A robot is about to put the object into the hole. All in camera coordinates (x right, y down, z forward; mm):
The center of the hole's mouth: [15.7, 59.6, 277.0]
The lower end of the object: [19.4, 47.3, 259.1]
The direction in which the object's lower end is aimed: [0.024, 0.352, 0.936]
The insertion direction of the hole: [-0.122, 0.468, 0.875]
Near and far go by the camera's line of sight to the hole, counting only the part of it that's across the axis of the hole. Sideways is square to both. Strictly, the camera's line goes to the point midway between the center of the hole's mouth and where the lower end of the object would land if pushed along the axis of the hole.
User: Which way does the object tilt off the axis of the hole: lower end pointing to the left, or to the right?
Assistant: Right
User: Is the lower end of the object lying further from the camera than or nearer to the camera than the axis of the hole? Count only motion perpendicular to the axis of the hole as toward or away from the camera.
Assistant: Further
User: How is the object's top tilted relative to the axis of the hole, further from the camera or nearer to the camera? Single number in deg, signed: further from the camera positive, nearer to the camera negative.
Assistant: -11
